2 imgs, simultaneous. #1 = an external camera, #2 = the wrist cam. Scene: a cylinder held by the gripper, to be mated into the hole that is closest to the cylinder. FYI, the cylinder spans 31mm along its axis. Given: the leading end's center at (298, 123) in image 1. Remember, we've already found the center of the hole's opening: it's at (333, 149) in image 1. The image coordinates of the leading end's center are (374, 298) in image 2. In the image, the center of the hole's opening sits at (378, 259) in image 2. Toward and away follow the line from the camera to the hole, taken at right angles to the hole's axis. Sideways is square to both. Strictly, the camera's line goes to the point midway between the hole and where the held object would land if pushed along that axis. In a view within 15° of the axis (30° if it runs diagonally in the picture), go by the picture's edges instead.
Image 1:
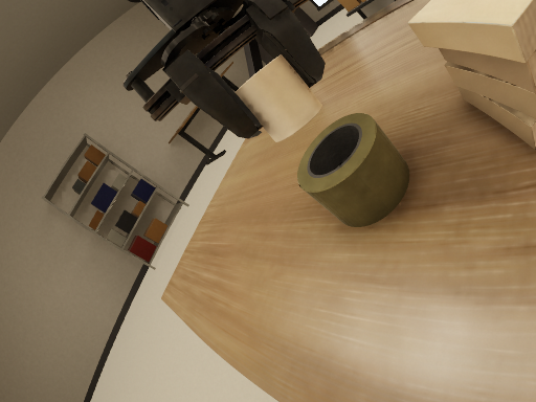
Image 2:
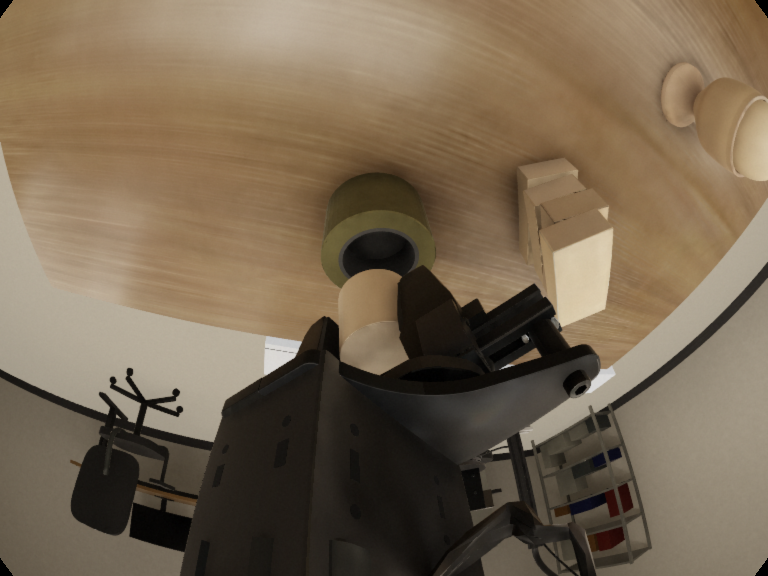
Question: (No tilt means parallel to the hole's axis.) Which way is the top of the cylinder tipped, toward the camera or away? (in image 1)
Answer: away
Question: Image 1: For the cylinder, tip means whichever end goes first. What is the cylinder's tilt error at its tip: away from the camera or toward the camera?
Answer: The tip is off by 9° toward the camera.
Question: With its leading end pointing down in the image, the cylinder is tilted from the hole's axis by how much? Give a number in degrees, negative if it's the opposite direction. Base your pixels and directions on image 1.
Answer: +8
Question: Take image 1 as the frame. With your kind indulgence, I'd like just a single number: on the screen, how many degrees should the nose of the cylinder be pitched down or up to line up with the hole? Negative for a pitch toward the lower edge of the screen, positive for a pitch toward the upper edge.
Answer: +8°
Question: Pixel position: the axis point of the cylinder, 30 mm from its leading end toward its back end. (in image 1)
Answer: (258, 75)
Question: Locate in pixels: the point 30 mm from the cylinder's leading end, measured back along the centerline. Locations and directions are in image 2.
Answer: (383, 353)
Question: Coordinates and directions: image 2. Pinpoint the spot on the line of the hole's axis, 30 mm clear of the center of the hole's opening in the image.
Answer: (383, 311)
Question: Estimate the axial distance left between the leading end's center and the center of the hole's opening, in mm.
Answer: 23 mm
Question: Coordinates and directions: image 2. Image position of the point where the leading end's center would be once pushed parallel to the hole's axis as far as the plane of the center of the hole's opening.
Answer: (372, 260)
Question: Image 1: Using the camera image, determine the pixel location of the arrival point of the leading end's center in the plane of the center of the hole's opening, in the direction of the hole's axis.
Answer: (328, 152)
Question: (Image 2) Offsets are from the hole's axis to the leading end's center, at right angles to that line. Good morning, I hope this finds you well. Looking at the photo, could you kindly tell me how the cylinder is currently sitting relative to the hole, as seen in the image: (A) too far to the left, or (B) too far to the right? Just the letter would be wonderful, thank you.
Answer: A
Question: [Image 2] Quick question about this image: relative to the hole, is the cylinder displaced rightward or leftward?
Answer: It's displaced leftward.
